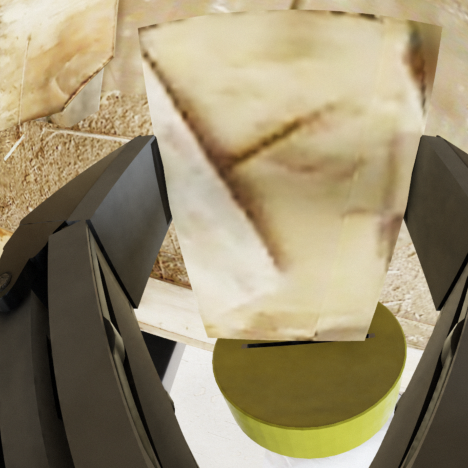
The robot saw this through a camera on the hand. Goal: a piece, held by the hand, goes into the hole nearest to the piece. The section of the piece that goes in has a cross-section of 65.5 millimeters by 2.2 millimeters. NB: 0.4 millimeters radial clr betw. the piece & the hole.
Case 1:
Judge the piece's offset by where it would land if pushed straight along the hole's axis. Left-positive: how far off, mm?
9.2 mm
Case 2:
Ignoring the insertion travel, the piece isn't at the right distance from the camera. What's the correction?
Move it farther from the camera.
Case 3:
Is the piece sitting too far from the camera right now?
No
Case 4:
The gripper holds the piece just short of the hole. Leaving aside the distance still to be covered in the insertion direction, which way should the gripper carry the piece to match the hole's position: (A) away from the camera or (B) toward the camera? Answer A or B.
A
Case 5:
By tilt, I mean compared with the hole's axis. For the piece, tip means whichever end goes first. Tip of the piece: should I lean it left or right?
Right.
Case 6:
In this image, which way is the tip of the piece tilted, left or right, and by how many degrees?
Left, 8 degrees
